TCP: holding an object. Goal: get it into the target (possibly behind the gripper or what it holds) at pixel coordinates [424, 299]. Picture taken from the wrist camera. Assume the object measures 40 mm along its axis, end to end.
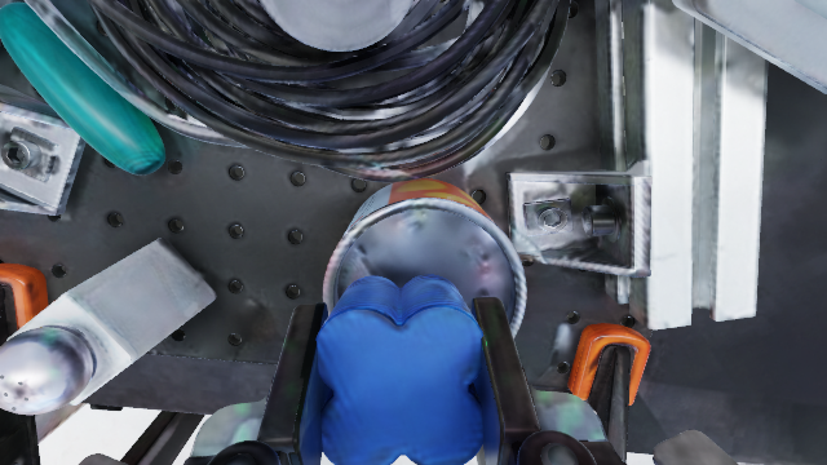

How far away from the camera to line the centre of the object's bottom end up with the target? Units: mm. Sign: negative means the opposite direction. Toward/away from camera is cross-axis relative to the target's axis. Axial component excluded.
-7.9

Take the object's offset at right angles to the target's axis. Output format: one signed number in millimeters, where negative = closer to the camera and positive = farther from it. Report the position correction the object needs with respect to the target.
-7.9

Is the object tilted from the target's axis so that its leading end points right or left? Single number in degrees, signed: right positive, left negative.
-1

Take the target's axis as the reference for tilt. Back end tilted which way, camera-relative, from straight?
Toward the camera.

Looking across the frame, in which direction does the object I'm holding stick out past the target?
To the left.

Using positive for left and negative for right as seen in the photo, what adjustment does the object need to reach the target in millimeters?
-7.7 mm

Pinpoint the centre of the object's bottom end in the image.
[401, 334]

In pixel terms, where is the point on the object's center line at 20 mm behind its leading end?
[401, 358]

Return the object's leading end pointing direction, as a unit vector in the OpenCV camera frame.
[-0.02, -0.07, 1.00]

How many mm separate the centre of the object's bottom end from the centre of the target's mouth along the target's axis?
7.9 mm

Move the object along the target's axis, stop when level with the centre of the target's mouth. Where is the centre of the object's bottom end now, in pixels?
[401, 323]

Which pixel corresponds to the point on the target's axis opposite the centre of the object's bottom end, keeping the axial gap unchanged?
[426, 309]
